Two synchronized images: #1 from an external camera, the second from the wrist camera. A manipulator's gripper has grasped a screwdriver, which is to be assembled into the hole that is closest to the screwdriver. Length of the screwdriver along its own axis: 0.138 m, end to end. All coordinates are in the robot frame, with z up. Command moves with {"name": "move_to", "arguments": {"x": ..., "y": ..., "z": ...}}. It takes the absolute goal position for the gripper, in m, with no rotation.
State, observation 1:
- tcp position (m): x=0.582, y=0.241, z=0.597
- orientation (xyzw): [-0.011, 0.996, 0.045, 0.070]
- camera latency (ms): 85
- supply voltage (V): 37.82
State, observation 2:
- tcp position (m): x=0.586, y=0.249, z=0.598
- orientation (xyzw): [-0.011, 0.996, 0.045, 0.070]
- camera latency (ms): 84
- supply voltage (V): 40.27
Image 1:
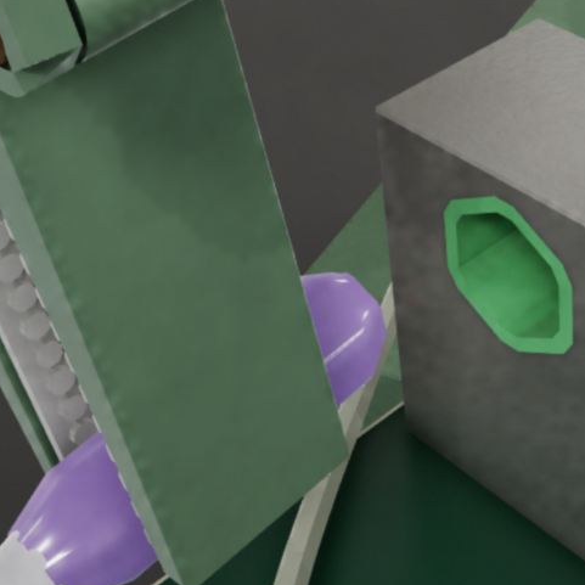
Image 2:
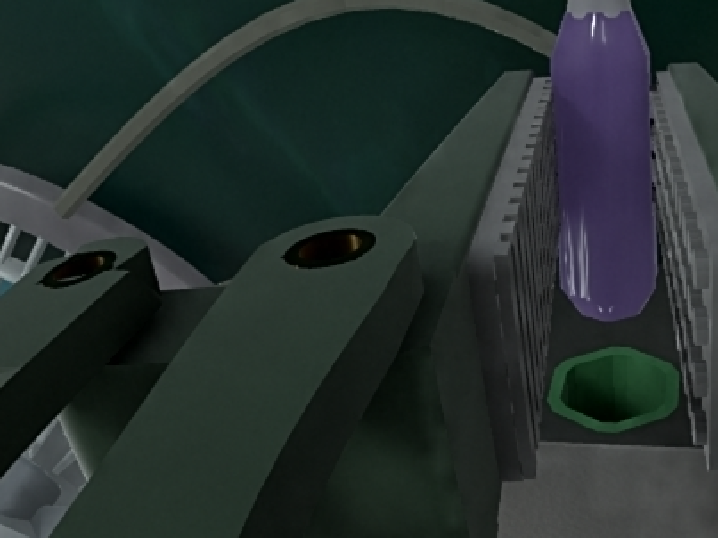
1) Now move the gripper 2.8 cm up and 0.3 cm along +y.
{"name": "move_to", "arguments": {"x": 0.586, "y": 0.252, "z": 0.626}}
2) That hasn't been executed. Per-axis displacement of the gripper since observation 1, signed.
x=0.004, y=0.008, z=0.001
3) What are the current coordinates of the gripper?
x=0.586, y=0.249, z=0.598
